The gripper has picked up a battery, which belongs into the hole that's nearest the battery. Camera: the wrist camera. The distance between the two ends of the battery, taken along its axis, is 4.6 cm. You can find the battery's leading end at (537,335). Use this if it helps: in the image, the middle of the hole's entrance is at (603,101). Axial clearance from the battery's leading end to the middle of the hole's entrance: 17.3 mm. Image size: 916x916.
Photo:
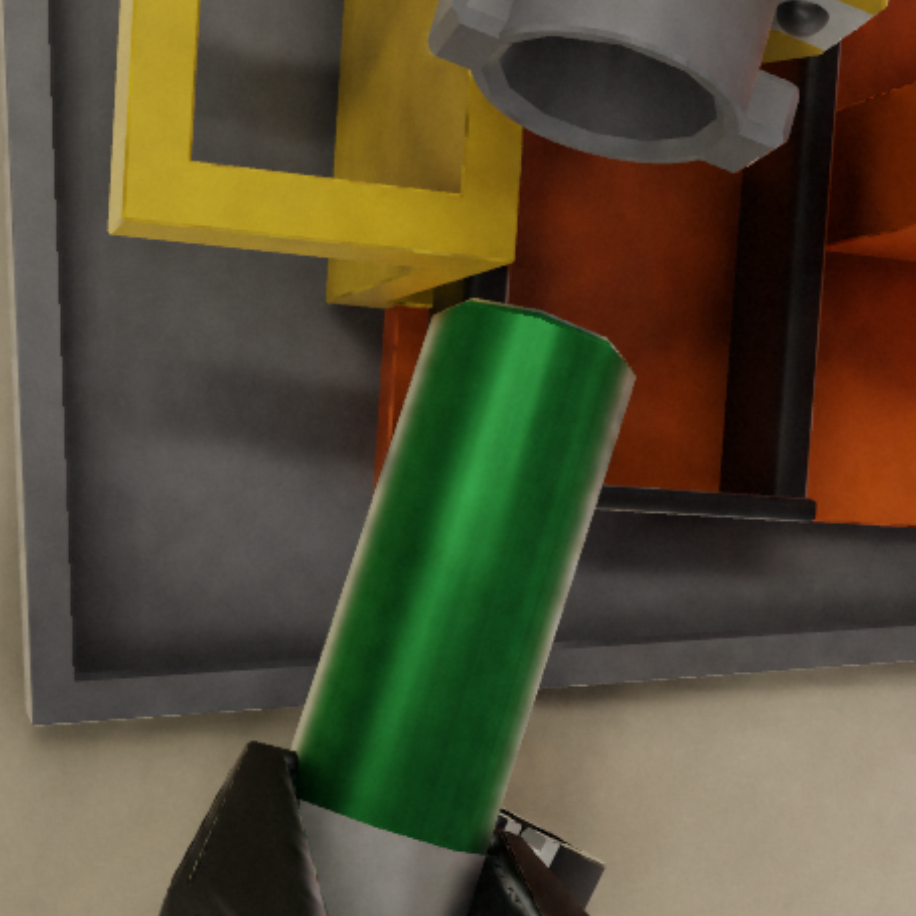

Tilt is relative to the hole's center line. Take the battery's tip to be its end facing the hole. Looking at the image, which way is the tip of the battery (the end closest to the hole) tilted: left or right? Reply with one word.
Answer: right

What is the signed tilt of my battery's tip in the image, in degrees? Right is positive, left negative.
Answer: 1.8°

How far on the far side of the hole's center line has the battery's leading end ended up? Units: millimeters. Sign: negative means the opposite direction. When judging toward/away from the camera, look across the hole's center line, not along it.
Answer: 2
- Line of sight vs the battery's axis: 75.6°
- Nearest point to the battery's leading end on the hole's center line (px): (538,328)
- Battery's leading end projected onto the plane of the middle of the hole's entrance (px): (601,112)
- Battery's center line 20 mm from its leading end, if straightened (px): (460,603)
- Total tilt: 2.2°
